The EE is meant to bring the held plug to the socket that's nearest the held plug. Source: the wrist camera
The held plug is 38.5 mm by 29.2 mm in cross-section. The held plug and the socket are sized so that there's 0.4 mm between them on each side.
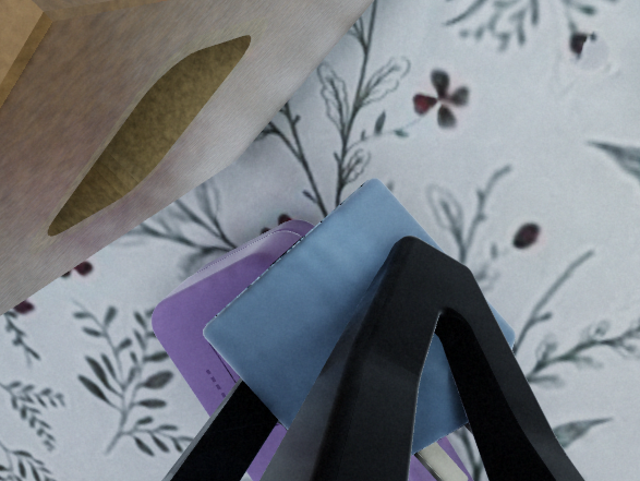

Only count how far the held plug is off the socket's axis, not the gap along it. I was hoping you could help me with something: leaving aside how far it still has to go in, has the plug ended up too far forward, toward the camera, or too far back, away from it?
back
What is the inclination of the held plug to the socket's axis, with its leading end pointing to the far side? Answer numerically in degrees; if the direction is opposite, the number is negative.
1
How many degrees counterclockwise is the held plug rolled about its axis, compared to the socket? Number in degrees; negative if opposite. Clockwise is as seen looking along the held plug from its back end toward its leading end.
4
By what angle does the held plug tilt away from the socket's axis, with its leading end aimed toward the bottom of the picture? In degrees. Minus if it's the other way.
-4
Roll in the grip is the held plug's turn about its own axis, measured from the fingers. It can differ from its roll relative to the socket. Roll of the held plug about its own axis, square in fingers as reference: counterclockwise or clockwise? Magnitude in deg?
7° clockwise
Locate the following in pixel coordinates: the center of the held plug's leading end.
x=286, y=251
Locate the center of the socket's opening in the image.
x=151, y=135
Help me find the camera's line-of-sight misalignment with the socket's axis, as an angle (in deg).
77
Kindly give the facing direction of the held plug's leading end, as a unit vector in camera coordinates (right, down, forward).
[-0.67, -0.75, 0.00]
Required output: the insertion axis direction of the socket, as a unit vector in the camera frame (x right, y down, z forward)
[-0.71, -0.70, -0.02]
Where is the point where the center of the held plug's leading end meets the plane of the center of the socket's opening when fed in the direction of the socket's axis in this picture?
x=177, y=144
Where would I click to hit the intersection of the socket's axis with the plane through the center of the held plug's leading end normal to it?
x=278, y=260
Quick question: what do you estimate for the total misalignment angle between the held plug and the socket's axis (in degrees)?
4
